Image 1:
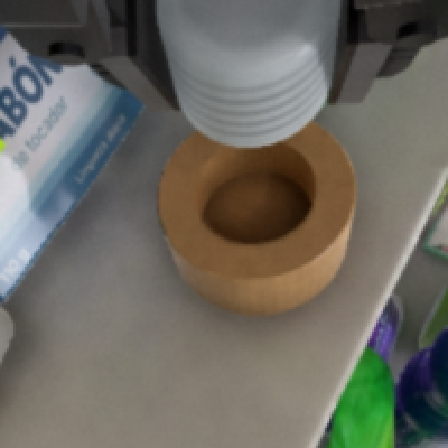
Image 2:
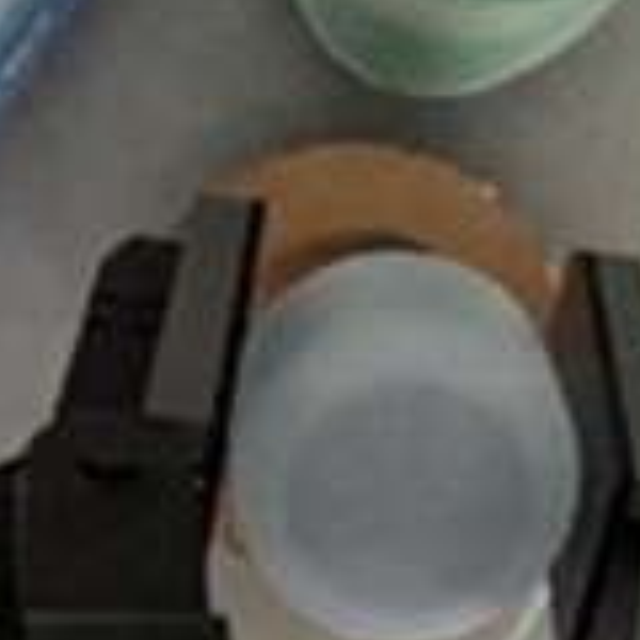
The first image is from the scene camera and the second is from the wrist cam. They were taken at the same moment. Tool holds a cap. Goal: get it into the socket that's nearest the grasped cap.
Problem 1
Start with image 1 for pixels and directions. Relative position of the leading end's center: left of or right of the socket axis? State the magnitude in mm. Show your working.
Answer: Leading end at (252, 73), socket at (254, 189)
Gap along the axis ≈ 36.7 mm
Pushed straight in, it lands at (261, 187)
Its miss has a component of 7.5 px right
Scale that way ≈ 3.95 px/mm
Offset = 7.5 / 3.95 = 1.9 mm
So: right, 1.9 mm
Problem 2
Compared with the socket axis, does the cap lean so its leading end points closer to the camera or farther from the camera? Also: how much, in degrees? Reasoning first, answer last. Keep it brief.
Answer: If it were straight, the cap would be seen about 45° from end-on
It's seen about 34° from end-on
Its rear end leans 45 - 34 = 11° closer to the camera, so its leading end points farther from the camera
So: farther, 11°
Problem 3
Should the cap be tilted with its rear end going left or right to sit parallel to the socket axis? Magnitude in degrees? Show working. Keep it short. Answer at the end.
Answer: Leading end at (252, 73)
10 mm back along its center line: (249, 37)
If it were straight, that would be at (249, 27)
The difference has a component of 0.9 px left
At about 5.76 px/mm, that's 0.9 / 5.76 = 0.2 mm
Its rear end leans asin(0.2 / 10) = 1° that way, so its leading end points right
So: right, 1°
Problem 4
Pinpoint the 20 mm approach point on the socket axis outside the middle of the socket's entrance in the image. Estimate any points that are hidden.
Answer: (248, 136)
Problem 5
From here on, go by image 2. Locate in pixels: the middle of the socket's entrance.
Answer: (354, 363)
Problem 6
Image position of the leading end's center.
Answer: (393, 404)
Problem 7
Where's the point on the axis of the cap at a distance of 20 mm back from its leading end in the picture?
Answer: (404, 484)
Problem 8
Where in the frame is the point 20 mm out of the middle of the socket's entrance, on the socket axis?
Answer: (363, 386)
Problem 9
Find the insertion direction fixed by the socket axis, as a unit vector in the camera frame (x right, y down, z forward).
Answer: [-0.15, -0.02, 0.99]
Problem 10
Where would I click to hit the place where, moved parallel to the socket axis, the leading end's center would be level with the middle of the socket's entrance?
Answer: (371, 359)
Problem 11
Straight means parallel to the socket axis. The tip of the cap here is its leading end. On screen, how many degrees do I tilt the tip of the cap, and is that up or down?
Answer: 12°, down
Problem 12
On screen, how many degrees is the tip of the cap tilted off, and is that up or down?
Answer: 12°, up
